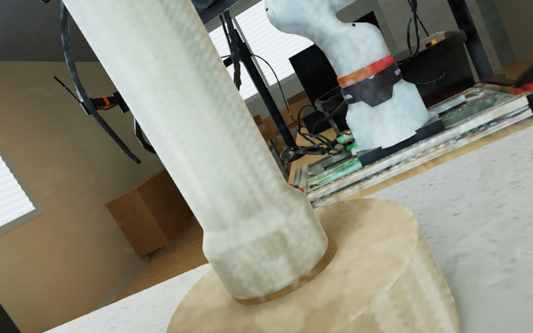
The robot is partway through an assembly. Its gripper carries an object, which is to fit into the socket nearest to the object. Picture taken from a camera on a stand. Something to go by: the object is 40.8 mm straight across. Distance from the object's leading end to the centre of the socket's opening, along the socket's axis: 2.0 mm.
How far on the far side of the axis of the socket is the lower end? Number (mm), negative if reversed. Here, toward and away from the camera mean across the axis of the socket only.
-3
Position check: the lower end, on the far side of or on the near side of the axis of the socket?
Near side
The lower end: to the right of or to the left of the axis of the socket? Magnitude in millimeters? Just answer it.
1 mm left
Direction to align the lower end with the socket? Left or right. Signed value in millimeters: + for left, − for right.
-1
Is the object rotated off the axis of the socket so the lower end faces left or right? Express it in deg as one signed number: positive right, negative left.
+0.5
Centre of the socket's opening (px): (283, 266)
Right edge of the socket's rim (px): (334, 236)
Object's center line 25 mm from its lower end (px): (244, 205)
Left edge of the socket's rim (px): (231, 295)
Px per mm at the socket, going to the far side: 1.1
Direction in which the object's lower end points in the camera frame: [0.48, 0.86, 0.16]
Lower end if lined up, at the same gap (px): (280, 261)
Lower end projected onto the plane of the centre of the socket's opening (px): (281, 270)
